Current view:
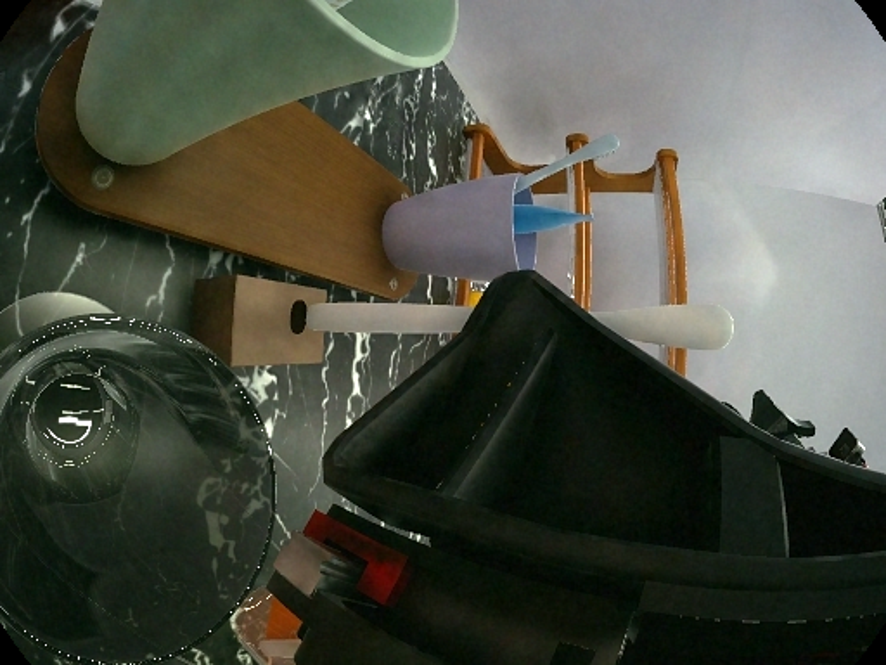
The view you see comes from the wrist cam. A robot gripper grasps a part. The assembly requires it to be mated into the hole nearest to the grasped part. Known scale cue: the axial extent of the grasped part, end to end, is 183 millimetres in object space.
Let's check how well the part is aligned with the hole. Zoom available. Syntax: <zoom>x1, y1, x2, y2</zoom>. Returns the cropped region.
<zoom>220, 250, 400, 430</zoom>
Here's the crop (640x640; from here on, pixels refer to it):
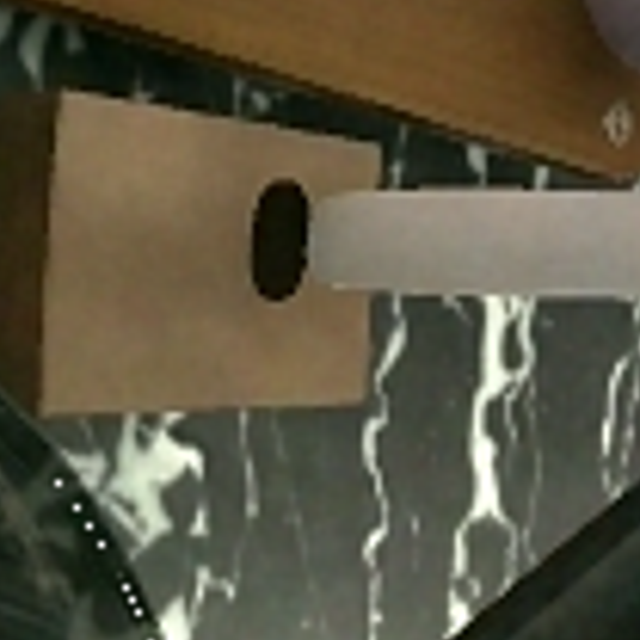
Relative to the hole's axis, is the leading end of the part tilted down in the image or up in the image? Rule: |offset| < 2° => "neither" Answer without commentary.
neither
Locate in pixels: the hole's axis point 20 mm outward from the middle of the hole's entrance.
[376, 244]
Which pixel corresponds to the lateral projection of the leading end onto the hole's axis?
[281, 240]
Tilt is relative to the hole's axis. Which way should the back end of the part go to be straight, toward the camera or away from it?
Away from the camera, by 12°.
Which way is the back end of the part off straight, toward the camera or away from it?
Toward the camera, by 12°.
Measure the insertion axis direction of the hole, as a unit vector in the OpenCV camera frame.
[-0.90, -0.05, 0.43]
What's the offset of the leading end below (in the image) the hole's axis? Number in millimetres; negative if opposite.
-0.2
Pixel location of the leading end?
[314, 240]
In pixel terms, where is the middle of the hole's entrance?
[280, 240]
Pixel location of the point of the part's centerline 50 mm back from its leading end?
[531, 242]
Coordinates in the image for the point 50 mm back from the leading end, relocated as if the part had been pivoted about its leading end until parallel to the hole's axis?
[586, 250]
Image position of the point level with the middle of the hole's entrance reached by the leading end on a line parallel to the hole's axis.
[313, 239]
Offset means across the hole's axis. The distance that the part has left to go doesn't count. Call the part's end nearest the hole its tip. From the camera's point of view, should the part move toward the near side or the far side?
Toward the near side.
